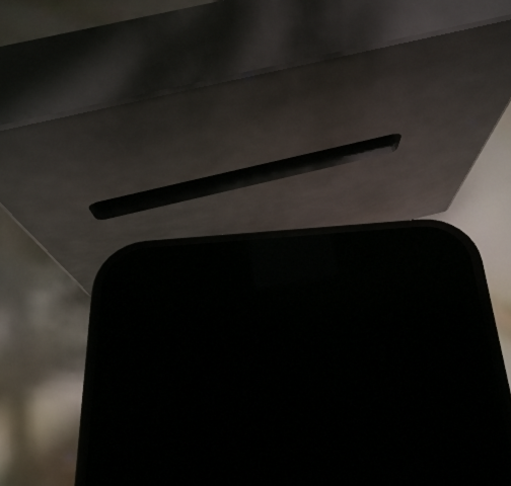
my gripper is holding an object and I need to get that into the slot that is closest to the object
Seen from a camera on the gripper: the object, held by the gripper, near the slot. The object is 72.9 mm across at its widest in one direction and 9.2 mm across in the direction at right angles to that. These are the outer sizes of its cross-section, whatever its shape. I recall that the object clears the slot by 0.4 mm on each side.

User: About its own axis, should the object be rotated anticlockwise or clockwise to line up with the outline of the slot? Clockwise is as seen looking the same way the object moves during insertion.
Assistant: clockwise
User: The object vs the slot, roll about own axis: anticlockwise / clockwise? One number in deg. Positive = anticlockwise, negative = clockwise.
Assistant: 2
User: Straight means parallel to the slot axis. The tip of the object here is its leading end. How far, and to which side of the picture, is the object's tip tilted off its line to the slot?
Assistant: 11° to the right
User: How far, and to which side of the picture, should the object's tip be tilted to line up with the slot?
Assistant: 11° to the left
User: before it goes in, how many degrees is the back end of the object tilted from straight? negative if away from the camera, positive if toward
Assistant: +10°
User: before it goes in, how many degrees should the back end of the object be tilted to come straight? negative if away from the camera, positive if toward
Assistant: -10°
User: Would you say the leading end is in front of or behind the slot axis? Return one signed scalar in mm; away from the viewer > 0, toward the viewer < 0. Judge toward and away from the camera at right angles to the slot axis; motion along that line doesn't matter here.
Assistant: -18.8
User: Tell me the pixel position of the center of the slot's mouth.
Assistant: (248, 176)
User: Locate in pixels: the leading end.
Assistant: (283, 237)
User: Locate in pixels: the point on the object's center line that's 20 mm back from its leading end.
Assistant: (289, 333)
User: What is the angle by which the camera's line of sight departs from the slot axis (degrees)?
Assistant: 65
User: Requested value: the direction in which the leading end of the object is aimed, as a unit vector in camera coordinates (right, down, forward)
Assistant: [-0.05, -0.88, 0.48]
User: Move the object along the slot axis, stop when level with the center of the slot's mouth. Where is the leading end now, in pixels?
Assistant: (255, 134)
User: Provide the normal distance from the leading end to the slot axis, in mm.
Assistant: 19.2
